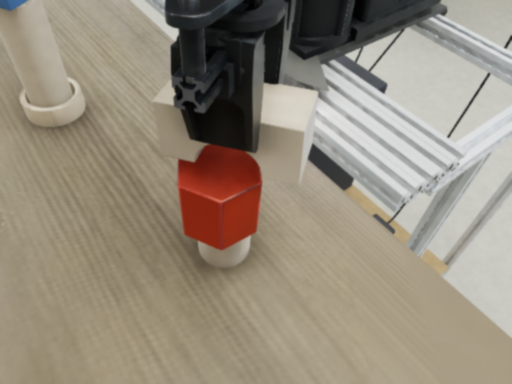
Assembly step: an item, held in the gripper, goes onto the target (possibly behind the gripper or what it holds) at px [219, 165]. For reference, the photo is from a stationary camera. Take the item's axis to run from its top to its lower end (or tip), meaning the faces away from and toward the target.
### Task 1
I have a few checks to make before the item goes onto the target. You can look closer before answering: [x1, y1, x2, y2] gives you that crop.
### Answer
[100, 10, 360, 270]
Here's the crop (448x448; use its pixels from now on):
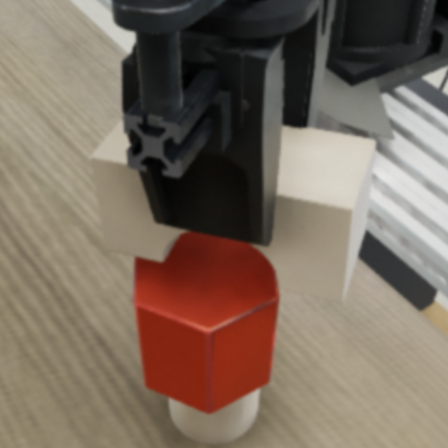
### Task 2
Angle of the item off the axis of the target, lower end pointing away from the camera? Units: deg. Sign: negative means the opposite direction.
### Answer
-5
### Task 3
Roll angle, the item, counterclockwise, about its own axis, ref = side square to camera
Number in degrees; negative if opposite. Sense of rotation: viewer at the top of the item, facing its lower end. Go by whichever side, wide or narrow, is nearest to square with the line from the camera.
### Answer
-18
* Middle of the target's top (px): (206, 268)
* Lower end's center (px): (238, 241)
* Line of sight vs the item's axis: 50°
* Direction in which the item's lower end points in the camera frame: [-0.04, 0.70, 0.71]
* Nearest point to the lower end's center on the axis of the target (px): (205, 242)
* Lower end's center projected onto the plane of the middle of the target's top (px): (237, 267)
